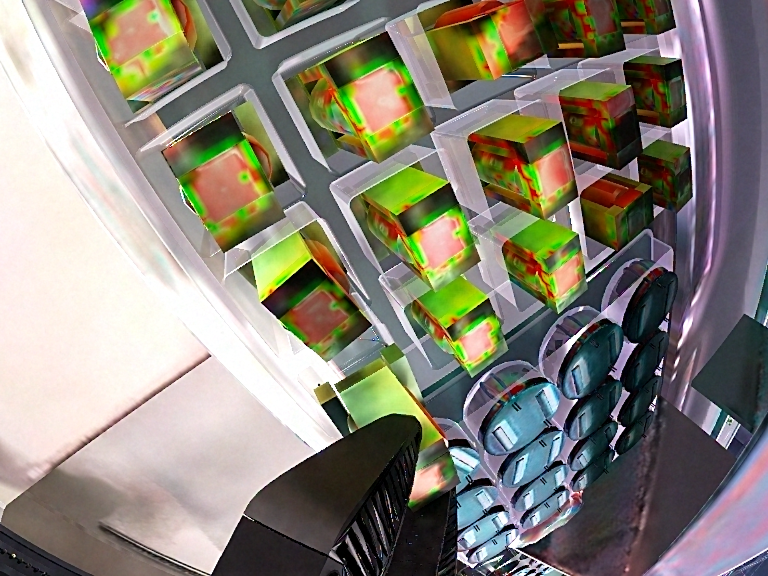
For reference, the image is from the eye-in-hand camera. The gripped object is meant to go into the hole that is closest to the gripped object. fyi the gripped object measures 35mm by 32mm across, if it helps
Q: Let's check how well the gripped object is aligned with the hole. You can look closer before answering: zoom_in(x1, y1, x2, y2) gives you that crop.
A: zoom_in(200, 230, 490, 520)
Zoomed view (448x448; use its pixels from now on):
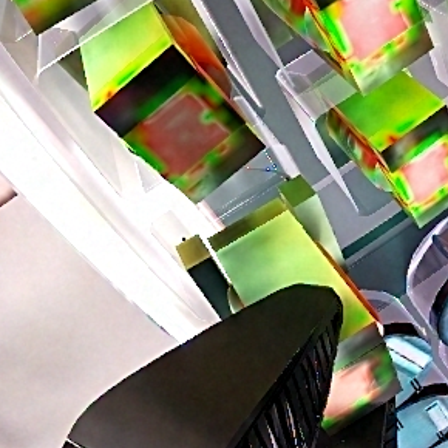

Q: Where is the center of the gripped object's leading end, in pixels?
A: x=252, y=239

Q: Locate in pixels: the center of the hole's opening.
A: x=248, y=232

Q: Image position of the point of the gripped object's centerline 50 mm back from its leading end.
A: x=345, y=377

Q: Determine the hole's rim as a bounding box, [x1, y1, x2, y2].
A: [145, 139, 337, 309]

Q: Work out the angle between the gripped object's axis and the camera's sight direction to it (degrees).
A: 44 degrees

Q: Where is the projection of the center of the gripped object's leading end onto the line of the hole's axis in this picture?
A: x=252, y=240

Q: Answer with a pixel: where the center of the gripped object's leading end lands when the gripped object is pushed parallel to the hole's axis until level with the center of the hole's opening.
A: x=248, y=232

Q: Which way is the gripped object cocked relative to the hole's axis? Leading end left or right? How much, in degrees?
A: left, 3 degrees

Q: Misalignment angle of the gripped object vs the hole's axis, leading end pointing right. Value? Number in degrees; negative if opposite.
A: -3

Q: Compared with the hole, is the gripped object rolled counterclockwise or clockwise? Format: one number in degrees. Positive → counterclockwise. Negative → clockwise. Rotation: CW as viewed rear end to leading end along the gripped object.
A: -5

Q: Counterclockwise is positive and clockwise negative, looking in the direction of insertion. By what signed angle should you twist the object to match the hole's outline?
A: +5°

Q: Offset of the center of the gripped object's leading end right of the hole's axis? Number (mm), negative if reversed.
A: 0.0

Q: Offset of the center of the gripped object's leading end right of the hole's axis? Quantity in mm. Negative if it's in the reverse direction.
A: 0.0

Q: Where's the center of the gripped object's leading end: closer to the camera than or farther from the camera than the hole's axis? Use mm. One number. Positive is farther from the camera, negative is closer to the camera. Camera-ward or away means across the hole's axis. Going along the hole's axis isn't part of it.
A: 0.0

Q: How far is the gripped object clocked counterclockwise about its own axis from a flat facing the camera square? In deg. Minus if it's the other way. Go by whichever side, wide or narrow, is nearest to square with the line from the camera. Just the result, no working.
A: -3

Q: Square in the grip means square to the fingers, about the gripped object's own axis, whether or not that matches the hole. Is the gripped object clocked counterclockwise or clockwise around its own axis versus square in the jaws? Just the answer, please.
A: clockwise
